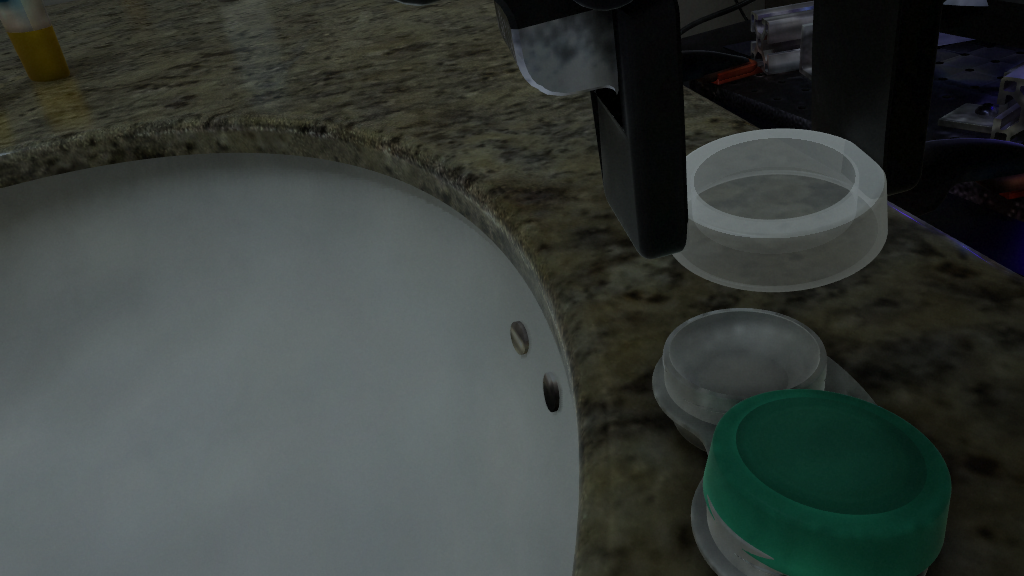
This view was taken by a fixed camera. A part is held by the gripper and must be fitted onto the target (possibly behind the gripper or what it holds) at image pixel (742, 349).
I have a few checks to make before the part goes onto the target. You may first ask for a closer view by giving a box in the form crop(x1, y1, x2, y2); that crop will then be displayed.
crop(510, 106, 980, 576)
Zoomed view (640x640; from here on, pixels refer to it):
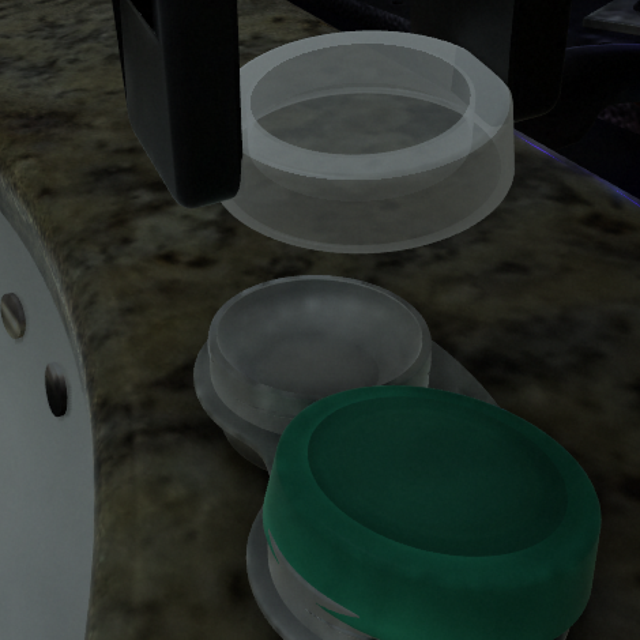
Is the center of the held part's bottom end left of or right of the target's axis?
Right
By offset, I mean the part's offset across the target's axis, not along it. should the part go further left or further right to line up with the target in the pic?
further left
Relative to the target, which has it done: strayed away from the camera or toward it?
toward
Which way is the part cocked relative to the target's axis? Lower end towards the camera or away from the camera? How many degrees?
Away, 7 deg
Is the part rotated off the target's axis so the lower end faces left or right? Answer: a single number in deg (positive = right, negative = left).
1
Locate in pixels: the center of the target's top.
(317, 332)
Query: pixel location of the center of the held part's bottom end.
(356, 164)
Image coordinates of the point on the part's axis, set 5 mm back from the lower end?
(356, 126)
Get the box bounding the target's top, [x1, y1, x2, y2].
[207, 274, 429, 400]
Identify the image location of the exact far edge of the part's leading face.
(355, 89)
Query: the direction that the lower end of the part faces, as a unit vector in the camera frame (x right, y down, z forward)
[0.19, 0.78, 0.60]
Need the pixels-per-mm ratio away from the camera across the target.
4.7
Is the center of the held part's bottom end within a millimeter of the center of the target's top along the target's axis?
No
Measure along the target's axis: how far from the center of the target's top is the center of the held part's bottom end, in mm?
26 mm
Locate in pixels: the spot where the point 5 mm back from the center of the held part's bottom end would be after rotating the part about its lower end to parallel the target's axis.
(357, 123)
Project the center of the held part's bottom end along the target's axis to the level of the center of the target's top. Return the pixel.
(351, 349)
